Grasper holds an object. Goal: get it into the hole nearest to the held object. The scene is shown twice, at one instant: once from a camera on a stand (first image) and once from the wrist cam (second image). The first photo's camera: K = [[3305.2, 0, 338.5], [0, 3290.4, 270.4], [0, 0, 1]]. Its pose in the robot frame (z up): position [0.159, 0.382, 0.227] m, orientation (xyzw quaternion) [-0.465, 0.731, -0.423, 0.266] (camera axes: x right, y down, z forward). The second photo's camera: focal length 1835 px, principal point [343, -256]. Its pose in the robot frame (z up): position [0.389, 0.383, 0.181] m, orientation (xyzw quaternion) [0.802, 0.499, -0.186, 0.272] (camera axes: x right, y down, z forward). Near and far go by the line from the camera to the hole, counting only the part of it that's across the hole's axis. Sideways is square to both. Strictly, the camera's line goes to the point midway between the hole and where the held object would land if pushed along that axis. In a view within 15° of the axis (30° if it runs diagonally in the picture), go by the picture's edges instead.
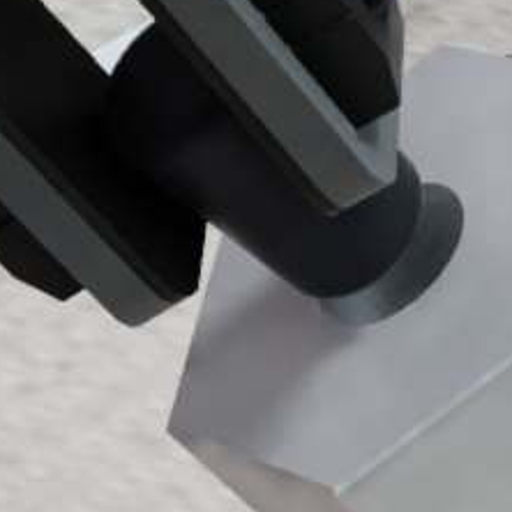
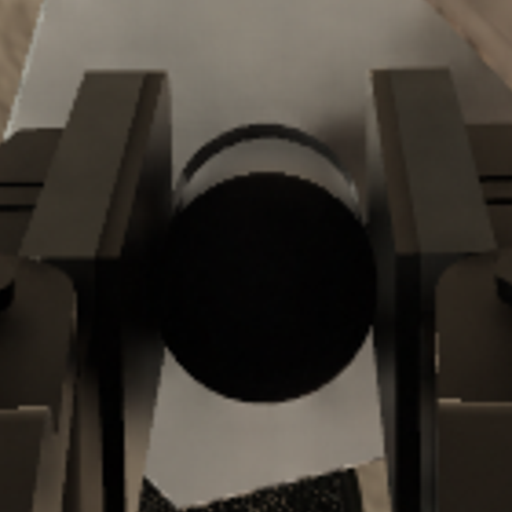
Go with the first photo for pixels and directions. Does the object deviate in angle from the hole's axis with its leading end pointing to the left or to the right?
Right
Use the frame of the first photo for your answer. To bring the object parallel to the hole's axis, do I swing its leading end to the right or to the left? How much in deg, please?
5° left
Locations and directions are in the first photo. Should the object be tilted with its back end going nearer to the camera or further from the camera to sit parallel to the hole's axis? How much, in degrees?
8° further
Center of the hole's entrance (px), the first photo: [389, 254]
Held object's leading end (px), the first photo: [359, 228]
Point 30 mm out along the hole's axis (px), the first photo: [211, 73]
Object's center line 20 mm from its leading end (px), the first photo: [239, 134]
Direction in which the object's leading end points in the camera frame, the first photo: [0.59, 0.46, 0.67]
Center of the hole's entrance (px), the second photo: [264, 217]
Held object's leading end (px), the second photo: [267, 231]
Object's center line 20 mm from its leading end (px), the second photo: [266, 266]
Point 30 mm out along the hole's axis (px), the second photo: [256, 333]
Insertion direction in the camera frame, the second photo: [-0.02, -0.05, 1.00]
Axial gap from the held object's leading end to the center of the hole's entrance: 4.9 mm
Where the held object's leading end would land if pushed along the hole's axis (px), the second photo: [268, 215]
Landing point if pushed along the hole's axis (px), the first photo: [387, 256]
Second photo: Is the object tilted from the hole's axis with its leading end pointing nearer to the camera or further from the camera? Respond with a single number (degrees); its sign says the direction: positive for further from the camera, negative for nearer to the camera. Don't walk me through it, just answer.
+10
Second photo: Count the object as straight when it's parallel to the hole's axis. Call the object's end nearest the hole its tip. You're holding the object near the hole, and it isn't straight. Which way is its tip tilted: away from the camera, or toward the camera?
away
